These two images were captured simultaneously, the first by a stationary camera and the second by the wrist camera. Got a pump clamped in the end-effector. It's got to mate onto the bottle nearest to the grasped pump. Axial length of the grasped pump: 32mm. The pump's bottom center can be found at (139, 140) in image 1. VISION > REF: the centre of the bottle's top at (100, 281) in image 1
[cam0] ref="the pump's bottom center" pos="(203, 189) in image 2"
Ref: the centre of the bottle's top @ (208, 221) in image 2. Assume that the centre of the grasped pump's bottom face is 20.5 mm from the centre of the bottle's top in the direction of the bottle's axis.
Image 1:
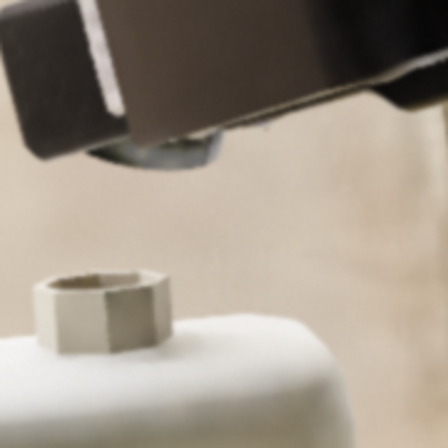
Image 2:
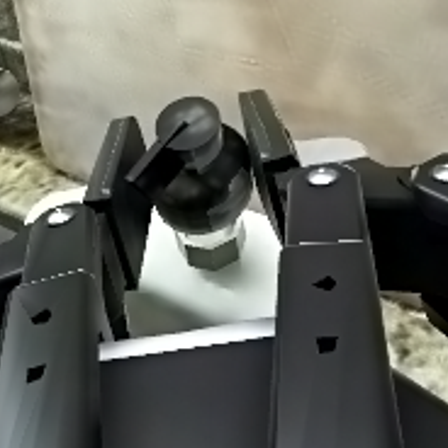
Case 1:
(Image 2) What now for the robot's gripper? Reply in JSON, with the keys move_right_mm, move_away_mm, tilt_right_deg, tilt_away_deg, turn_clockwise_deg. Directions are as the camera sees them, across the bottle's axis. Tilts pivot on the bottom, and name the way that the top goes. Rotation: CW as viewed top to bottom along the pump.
{"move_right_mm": -0.3, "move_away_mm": 8.9, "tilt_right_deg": 1, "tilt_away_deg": 18, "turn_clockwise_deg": 0}
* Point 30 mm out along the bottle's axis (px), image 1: (85, 75)
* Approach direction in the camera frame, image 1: [0.07, 0.99, 0.14]
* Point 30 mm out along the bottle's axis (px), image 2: (192, 138)
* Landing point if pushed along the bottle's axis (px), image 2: (213, 245)
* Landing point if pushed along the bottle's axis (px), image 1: (150, 283)
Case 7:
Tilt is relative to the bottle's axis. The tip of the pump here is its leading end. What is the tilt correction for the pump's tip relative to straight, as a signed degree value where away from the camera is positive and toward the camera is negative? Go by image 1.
-13°
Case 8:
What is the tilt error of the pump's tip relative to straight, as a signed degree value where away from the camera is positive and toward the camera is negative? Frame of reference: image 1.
+13°
